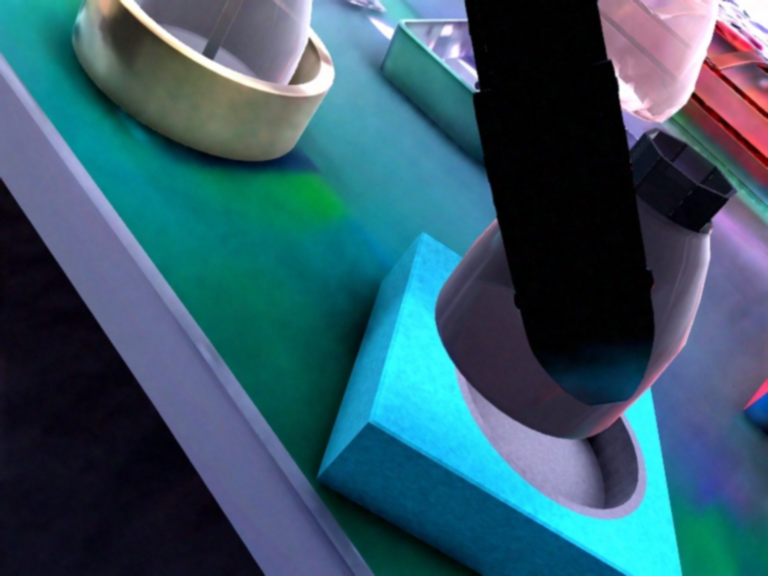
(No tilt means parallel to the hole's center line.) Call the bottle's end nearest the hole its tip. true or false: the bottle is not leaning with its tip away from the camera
false
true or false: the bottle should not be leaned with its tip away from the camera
true
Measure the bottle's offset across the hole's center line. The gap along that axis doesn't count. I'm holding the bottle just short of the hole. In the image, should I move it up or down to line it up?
down
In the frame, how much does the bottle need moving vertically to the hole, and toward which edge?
18.8 mm, toward the bottom edge
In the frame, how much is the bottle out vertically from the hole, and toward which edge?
18.8 mm, toward the top edge
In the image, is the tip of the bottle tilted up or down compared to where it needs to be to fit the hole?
down
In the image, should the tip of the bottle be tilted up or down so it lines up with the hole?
up
